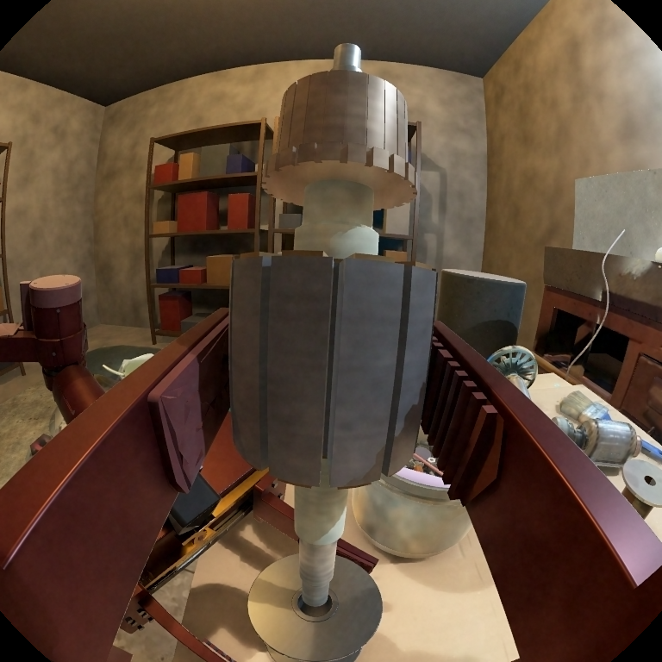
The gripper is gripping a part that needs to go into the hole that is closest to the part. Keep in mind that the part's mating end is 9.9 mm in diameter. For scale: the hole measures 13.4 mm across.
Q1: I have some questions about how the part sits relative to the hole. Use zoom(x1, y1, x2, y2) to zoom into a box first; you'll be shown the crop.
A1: zoom(280, 530, 380, 630)
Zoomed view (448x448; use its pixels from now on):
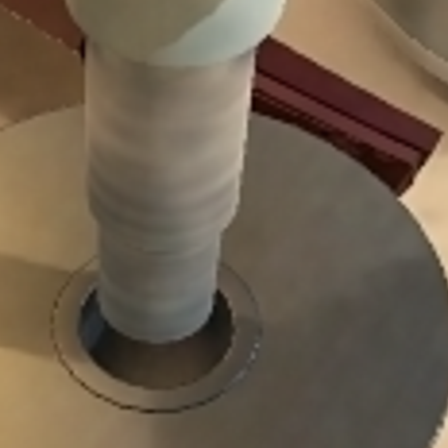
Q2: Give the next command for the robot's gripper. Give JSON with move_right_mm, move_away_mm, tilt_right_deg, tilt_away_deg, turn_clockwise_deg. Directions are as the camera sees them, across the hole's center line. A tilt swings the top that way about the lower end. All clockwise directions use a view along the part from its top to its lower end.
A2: {"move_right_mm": 0.1, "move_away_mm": -0.1, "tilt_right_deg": -1, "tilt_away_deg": -9, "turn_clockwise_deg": 0}
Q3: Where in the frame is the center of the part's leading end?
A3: (155, 303)
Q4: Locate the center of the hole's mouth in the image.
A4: (156, 324)
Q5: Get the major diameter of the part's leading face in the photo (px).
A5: 114
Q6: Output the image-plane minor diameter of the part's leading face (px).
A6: 85
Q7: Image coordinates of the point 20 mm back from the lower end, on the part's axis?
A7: (162, 187)
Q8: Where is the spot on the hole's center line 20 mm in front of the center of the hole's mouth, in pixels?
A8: (158, 245)
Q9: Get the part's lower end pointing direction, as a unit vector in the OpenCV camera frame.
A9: [-0.06, 0.99, 0.14]
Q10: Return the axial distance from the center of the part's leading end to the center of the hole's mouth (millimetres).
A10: 5.6
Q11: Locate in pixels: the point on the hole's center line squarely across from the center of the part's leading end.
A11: (157, 304)
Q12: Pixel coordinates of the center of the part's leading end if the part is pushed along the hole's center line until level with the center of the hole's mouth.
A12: (155, 323)
